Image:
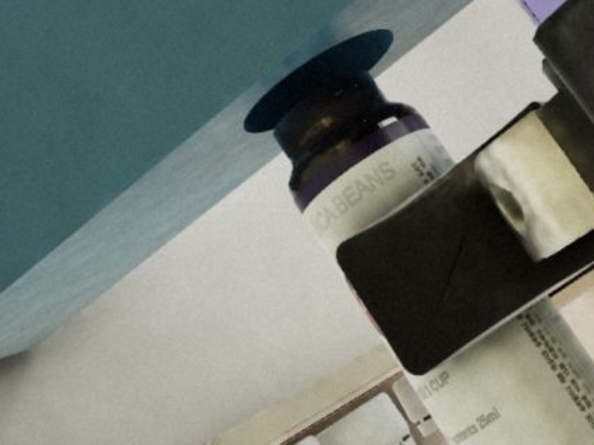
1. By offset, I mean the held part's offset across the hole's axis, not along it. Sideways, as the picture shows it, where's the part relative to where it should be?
Too far left

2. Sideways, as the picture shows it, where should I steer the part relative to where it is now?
Further right
